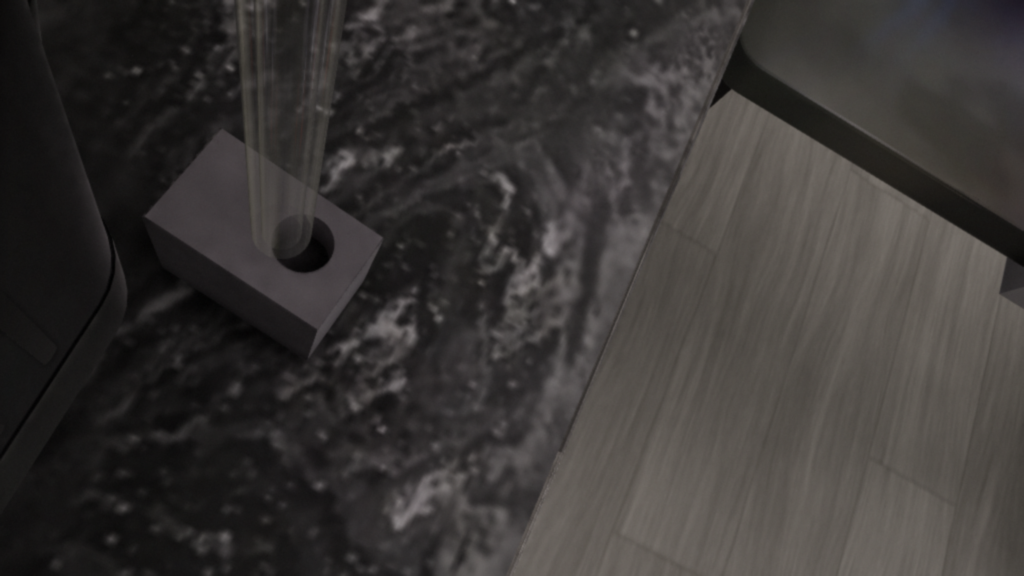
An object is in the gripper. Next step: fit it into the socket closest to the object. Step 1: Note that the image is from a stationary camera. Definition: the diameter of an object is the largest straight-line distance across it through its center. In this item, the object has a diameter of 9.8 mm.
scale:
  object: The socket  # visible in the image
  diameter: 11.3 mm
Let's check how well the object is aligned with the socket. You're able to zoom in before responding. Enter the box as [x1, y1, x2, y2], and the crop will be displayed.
[180, 140, 360, 320]
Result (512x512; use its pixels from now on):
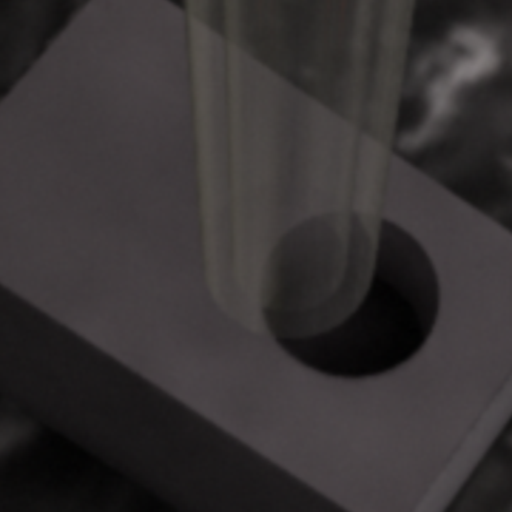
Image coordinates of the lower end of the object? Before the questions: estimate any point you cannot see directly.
(289, 259)
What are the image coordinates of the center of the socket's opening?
(350, 293)
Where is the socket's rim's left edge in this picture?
(259, 280)
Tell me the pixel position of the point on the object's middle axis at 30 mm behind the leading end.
(297, 55)
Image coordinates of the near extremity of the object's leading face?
(278, 338)
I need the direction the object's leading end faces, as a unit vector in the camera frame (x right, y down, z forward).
[-0.29, 0.26, 0.92]
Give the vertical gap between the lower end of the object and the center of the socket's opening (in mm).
10 mm
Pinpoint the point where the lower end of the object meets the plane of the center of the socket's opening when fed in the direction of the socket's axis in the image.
(284, 311)
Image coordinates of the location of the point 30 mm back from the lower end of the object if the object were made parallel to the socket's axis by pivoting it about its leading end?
(306, 58)
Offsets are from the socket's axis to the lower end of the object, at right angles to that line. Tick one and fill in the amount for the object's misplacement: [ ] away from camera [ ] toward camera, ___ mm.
Toward camera, 2 mm
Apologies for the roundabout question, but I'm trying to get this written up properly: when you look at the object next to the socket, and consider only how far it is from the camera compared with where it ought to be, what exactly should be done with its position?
Move it farther from the camera
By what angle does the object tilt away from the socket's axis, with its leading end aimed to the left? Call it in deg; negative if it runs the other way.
-0.8
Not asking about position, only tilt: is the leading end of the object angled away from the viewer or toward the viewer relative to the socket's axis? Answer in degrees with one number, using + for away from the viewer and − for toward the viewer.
-0.2
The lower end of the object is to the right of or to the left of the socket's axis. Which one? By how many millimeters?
left, 4 mm
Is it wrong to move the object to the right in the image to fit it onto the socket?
No
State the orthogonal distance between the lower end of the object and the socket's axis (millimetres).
4 mm
